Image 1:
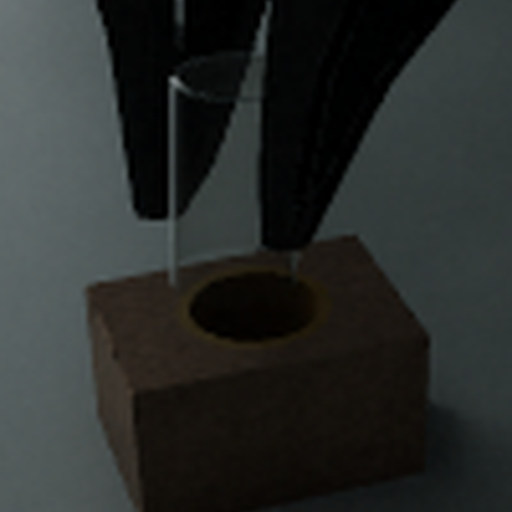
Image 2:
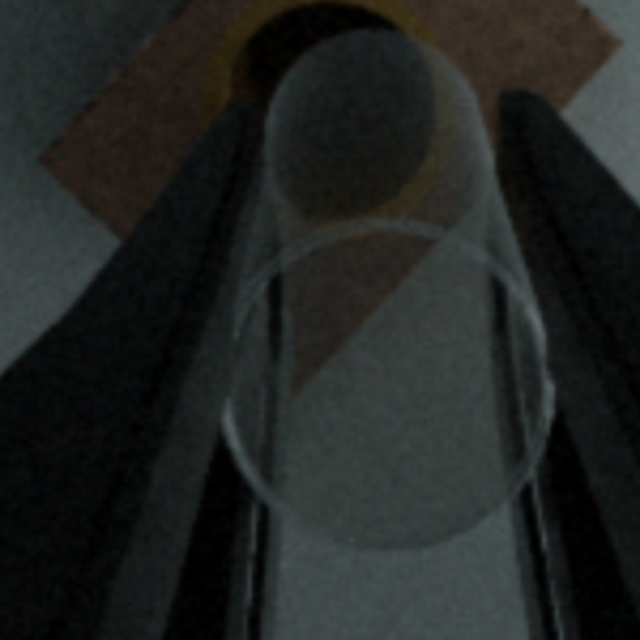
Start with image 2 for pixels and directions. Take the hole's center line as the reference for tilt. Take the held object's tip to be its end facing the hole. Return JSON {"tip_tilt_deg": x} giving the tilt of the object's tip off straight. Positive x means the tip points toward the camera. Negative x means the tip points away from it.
{"tip_tilt_deg": 4}
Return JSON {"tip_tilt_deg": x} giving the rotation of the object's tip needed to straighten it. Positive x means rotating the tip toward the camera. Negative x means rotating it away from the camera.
{"tip_tilt_deg": -4}
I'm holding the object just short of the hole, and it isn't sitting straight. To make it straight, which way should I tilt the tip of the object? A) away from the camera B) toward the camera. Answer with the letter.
A
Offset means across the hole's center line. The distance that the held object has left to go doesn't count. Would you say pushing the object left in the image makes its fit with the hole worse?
No
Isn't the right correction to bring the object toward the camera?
Yes
